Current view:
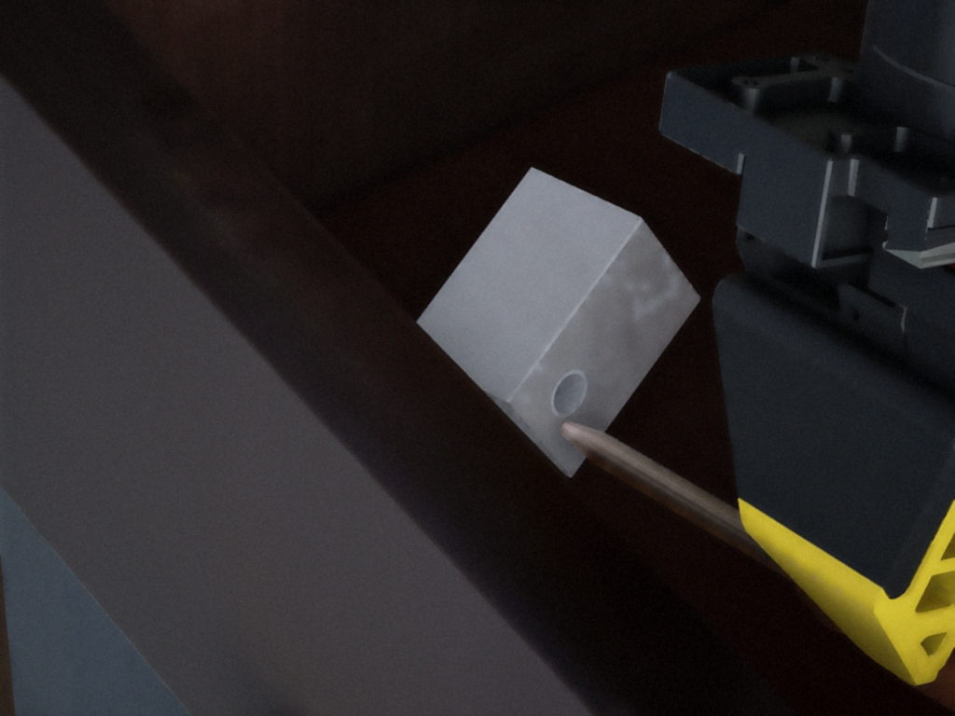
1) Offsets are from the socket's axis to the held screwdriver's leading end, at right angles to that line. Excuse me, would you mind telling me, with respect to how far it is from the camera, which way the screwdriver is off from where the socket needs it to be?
Too far from the camera
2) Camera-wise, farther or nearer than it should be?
Farther
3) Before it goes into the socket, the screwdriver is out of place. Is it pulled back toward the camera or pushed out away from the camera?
Pushed out
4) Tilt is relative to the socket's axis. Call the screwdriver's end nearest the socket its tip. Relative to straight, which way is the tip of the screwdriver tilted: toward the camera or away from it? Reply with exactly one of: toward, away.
away
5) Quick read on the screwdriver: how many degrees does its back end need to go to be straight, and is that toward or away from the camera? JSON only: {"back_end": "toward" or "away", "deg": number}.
{"back_end": "away", "deg": 8}
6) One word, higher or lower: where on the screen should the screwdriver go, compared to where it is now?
higher
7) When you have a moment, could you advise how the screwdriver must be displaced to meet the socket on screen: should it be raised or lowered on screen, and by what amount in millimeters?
Raised, 6.0 mm
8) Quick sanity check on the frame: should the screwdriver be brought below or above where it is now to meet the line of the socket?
Above
